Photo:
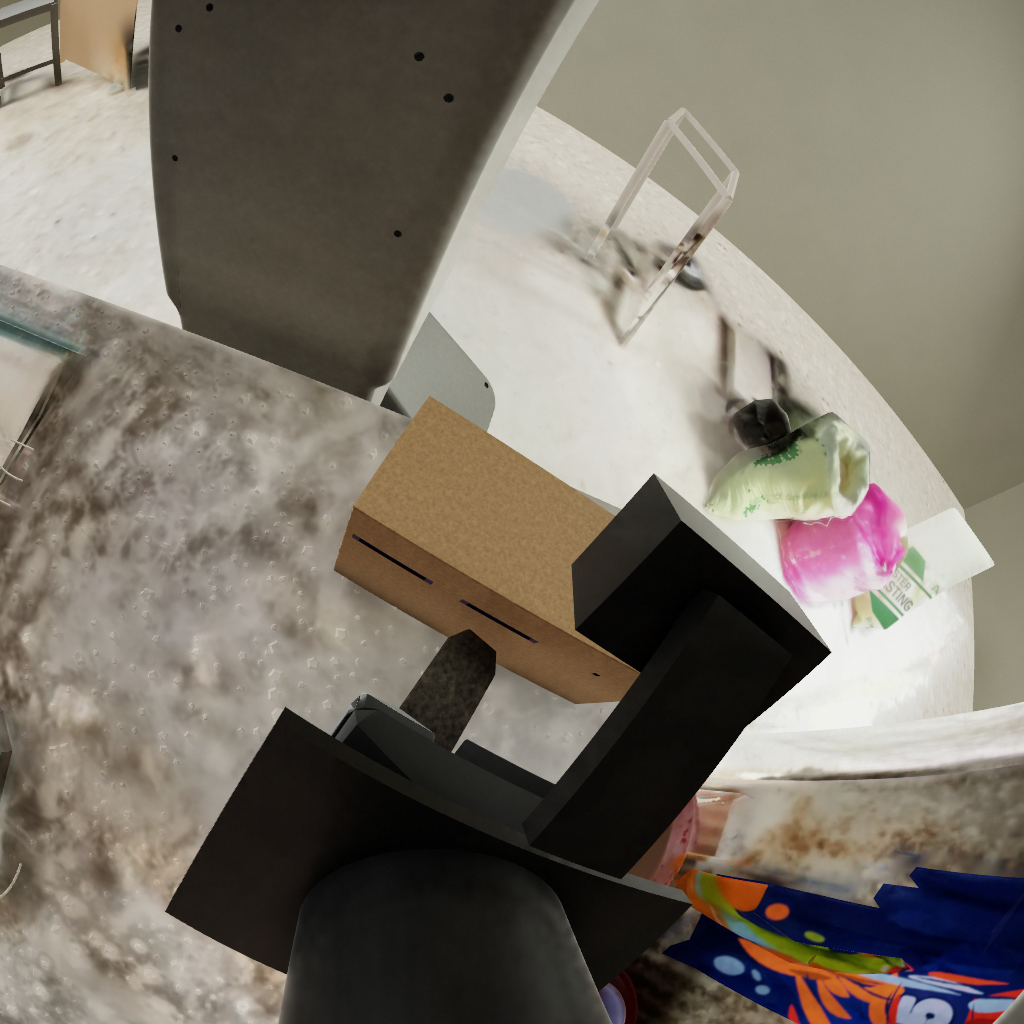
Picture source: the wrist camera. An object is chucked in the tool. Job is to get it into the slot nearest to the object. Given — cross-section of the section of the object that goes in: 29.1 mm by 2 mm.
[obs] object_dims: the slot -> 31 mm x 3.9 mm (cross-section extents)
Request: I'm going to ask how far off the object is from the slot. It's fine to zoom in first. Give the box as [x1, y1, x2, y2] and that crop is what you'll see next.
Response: [330, 530, 590, 790]
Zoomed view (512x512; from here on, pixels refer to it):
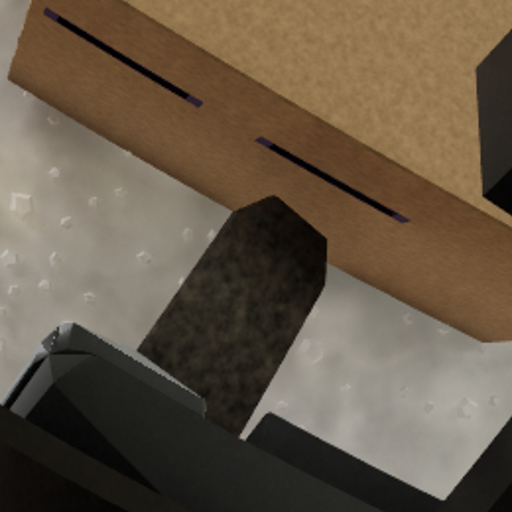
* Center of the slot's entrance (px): (333, 181)
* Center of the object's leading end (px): (299, 217)
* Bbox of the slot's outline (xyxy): [267, 143, 398, 216]
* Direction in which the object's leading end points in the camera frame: [0.48, -0.73, 0.48]
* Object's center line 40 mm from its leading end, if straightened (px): (217, 392)
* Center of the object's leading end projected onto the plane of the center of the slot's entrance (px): (320, 174)
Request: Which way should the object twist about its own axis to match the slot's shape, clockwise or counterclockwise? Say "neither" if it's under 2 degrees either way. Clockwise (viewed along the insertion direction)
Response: Counterclockwise
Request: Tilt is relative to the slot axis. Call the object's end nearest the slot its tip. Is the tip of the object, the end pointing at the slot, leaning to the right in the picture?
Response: Yes
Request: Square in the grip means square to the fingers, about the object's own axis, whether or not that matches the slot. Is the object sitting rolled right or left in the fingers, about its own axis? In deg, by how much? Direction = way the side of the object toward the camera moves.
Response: Right, 17 degrees
